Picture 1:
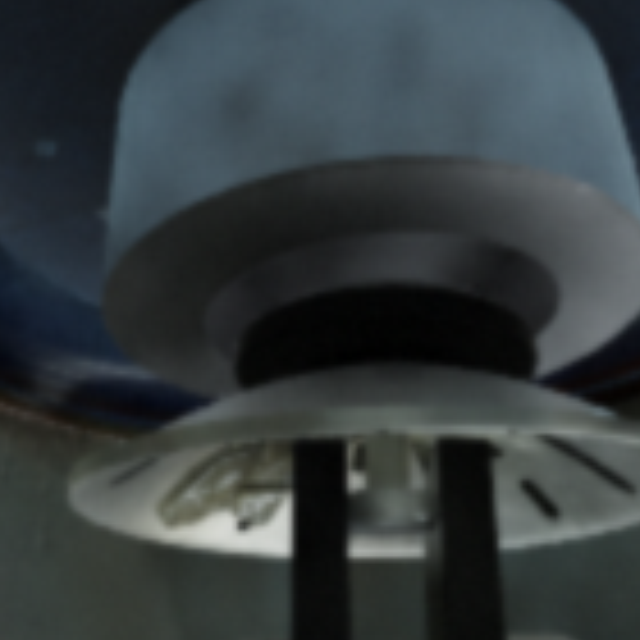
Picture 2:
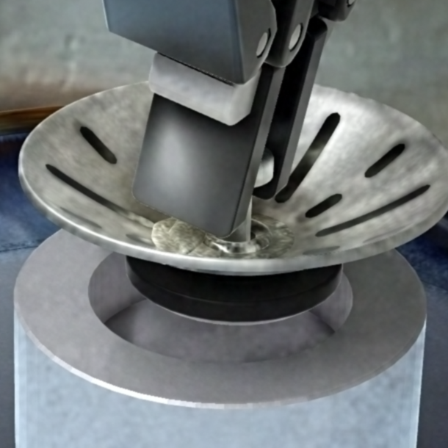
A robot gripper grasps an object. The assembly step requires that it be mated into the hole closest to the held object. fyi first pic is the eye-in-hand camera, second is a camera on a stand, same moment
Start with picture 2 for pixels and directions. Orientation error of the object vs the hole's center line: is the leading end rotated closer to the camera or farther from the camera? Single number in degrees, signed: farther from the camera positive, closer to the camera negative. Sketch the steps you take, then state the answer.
If it were straight, the object would be seen about 59° from end-on
It's seen about 62° from end-on
Its rear end leans 62 - 59 = 3° farther from the camera, so its leading end points closer to the camera
So: -3
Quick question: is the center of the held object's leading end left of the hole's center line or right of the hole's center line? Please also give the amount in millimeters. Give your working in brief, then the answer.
Leading end at (233, 283), hole at (220, 291)
Gap along the axis ≈ 2.4 mm
Pushed straight in, it lands at (232, 294)
Its miss has a component of 12.3 px right
Scale that way ≈ 5.15 px/mm
Offset = 12.3 / 5.15 = 2.4 mm
So: 2.4 mm right
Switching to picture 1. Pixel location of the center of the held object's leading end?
(384, 332)
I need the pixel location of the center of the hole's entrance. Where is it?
(383, 324)
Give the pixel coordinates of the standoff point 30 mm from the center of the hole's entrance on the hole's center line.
(402, 529)
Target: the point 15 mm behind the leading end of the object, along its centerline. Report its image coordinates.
(387, 435)
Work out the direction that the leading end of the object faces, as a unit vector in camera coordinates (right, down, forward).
[-0.03, -0.93, 0.37]
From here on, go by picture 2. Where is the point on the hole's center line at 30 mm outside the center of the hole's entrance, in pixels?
(225, 156)
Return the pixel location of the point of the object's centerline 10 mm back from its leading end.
(234, 237)
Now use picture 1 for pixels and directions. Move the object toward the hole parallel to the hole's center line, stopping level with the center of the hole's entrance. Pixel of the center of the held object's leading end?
(383, 316)
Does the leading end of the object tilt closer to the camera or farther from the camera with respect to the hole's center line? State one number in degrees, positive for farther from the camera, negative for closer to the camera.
-1
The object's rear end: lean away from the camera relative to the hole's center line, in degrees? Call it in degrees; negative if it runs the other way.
+1
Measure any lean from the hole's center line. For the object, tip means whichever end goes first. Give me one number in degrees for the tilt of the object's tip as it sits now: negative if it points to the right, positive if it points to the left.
-3°
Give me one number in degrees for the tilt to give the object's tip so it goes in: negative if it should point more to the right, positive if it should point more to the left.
+3°
